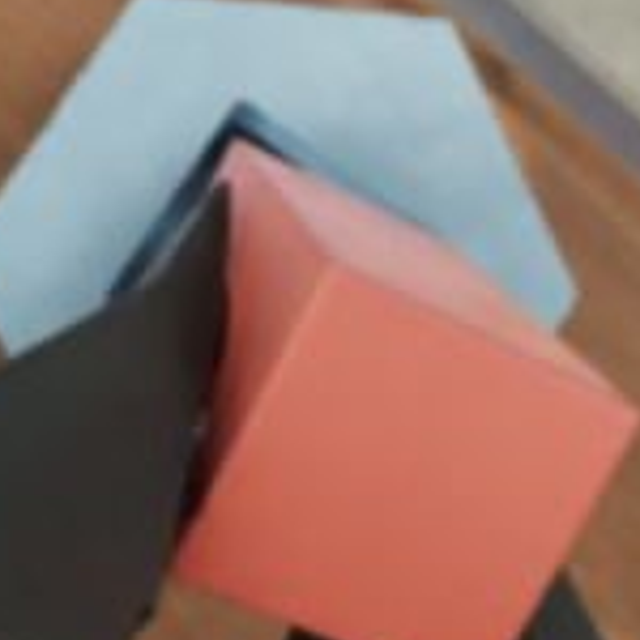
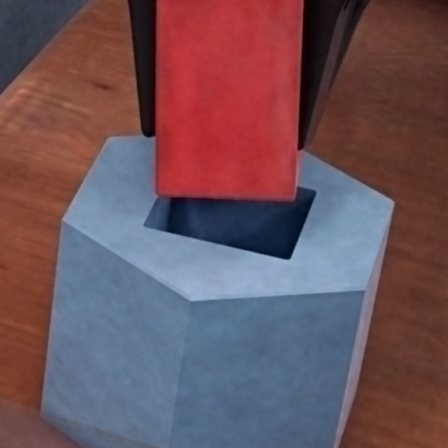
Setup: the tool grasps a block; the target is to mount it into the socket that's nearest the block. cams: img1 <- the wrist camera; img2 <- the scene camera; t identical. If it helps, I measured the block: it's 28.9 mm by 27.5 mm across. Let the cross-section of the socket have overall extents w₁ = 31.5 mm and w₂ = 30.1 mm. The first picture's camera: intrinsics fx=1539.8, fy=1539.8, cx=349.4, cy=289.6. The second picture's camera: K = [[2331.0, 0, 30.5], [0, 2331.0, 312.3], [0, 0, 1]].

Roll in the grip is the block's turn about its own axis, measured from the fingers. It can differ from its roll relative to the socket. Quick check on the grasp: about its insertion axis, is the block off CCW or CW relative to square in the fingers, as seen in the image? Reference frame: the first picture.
CCW
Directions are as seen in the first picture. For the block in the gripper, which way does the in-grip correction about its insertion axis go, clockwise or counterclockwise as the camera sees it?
clockwise
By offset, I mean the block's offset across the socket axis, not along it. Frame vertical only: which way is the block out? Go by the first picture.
Toward the bottom
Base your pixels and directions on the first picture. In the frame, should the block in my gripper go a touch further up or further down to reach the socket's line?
up
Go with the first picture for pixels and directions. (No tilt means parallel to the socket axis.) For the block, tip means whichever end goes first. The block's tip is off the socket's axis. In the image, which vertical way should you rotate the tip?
Down
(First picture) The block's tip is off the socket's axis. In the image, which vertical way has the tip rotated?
Up
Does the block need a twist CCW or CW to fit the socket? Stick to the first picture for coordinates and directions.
It needs an 8° twist CW.
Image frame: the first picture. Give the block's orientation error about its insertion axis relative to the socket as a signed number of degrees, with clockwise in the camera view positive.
-8°
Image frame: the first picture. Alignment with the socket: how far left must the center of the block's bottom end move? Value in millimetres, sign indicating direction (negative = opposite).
0.7
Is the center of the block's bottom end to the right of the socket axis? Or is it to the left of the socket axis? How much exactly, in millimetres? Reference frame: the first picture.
0.7 mm right
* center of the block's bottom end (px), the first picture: [290, 298]
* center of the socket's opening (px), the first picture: [278, 277]
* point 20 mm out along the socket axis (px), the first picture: [297, 287]
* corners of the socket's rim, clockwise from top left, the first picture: [239, 96], [455, 246], [316, 454], [95, 309]
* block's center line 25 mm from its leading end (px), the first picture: [329, 361]
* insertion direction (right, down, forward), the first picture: [-0.15, -0.06, 0.99]
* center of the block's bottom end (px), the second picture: [229, 175]
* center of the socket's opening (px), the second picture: [231, 208]
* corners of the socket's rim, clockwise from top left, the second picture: [176, 159], [317, 190], [289, 260], [142, 226]
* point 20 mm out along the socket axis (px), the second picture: [244, 126]
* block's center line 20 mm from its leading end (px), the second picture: [231, 86]
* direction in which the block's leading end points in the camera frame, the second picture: [0.02, 0.91, 0.42]
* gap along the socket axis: 6.9 mm
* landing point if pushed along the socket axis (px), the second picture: [225, 203]
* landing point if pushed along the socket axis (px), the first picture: [284, 294]
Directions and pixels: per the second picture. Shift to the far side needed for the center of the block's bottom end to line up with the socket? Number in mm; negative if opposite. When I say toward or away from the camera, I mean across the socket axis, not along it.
-1.5
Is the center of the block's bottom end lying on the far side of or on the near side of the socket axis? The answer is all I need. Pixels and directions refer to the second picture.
far side
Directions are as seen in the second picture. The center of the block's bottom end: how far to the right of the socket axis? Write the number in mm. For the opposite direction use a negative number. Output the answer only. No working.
-1.5
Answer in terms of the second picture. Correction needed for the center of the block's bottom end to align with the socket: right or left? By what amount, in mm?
1.5 mm right
